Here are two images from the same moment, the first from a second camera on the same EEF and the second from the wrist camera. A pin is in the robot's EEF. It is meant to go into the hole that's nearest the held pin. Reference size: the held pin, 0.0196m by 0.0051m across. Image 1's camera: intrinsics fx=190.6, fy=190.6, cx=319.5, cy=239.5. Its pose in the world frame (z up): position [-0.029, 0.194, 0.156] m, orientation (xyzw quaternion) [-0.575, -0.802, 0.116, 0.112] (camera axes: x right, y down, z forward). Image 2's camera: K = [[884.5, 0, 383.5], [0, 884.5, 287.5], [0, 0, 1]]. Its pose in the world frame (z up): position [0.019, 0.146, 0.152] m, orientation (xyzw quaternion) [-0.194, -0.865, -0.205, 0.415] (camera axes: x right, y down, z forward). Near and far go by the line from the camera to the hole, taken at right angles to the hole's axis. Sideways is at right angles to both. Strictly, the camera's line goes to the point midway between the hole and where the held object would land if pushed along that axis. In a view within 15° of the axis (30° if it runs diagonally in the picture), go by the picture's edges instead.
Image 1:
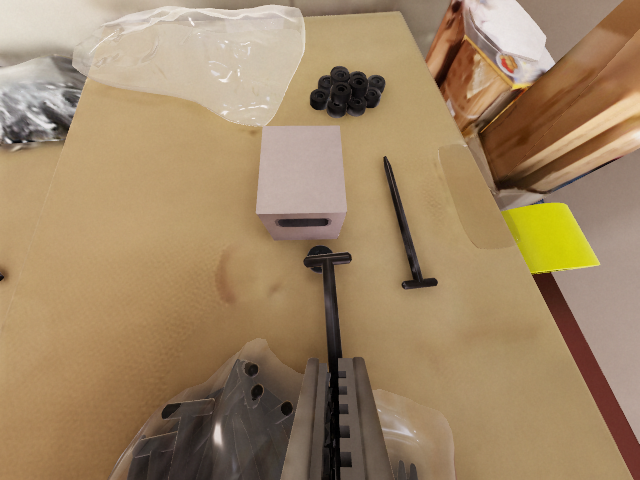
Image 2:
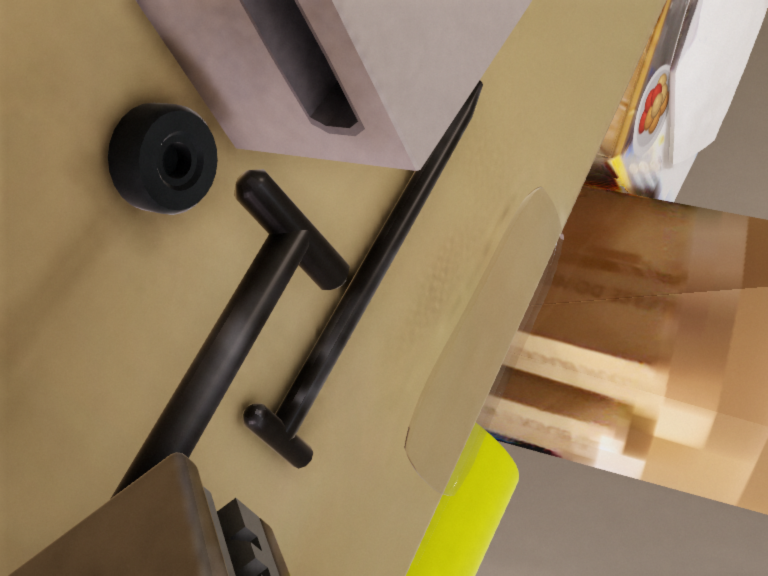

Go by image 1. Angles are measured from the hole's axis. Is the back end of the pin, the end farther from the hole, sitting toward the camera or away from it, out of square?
Toward the camera
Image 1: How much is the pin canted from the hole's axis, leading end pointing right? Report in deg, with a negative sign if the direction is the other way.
-2
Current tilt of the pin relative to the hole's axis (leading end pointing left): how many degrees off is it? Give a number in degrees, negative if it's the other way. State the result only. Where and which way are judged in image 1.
2
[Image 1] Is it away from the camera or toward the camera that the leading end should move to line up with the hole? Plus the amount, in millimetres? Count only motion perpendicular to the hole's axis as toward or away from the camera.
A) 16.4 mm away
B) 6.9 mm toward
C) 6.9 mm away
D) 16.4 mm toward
C
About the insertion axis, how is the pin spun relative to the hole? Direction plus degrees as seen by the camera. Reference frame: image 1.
CCW 10°
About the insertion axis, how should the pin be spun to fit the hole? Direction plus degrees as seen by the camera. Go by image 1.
CW 10°
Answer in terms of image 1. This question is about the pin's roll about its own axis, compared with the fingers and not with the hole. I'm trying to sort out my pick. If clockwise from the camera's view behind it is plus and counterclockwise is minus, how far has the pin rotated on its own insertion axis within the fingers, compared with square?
-3°
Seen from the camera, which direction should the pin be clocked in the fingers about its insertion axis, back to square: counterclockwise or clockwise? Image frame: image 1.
clockwise
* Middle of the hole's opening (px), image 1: (303, 222)
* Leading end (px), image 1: (326, 254)
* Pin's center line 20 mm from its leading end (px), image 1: (331, 305)
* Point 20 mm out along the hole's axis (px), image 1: (303, 264)
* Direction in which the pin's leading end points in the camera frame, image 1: [-0.06, -0.92, 0.40]
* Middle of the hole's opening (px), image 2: (300, 58)
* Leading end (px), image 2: (302, 217)
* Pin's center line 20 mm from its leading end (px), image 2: (223, 352)
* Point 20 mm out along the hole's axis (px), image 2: (211, 169)
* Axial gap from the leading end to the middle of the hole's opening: 17.4 mm
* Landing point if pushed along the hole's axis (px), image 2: (372, 120)
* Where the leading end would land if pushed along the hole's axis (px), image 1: (325, 216)
